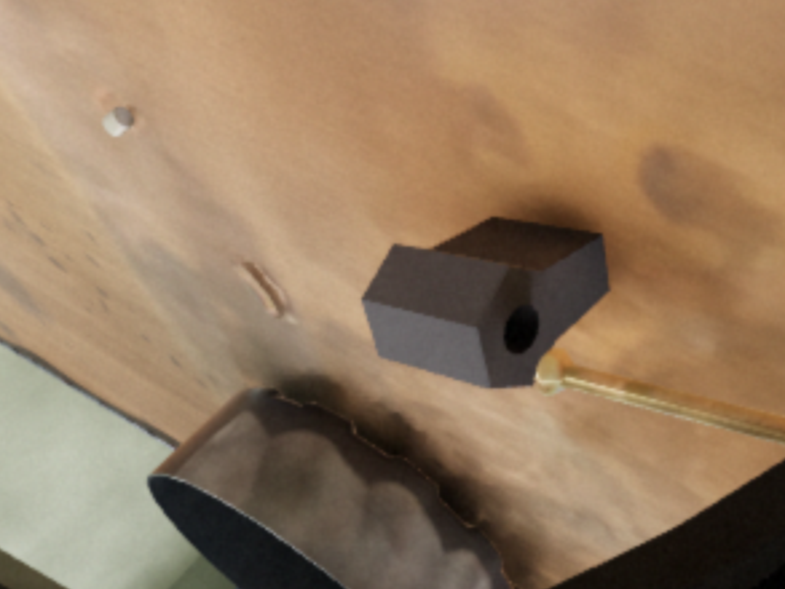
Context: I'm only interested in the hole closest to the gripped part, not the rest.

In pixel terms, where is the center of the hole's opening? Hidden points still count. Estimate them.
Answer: [521, 329]
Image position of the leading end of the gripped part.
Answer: [548, 370]
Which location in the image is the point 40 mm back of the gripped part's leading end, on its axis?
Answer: [770, 427]
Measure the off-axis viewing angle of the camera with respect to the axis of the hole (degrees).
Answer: 53°
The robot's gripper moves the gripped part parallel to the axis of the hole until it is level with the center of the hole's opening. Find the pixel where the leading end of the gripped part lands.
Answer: [505, 358]
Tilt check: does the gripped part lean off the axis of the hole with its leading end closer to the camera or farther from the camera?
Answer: closer
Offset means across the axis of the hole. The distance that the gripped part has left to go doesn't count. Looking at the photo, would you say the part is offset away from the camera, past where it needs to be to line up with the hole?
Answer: No
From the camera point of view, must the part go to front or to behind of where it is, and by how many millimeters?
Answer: To behind, 2 mm
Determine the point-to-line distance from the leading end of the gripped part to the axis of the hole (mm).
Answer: 6 mm
